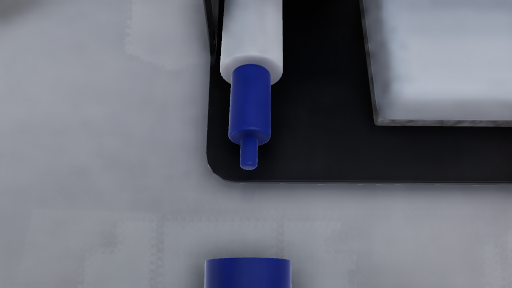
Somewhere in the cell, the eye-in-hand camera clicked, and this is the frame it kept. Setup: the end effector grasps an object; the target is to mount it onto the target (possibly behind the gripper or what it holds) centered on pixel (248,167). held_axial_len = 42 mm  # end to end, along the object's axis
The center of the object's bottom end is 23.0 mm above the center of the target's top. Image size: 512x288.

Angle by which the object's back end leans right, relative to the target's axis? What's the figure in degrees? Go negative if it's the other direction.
0
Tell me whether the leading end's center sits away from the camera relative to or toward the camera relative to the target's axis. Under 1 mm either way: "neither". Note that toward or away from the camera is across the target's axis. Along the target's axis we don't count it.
toward
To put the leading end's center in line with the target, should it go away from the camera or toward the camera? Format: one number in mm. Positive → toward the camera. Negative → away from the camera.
-3.3
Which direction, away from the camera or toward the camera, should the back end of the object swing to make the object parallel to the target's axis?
toward
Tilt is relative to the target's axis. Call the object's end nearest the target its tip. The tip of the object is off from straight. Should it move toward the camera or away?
away
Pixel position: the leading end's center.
(248, 261)
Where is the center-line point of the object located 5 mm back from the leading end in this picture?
(248, 285)
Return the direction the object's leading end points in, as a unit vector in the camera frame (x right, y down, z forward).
[0.00, -0.93, 0.36]
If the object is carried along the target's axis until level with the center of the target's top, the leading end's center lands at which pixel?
(249, 163)
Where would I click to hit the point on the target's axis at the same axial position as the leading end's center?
(247, 263)
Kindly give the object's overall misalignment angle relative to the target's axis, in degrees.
2 degrees
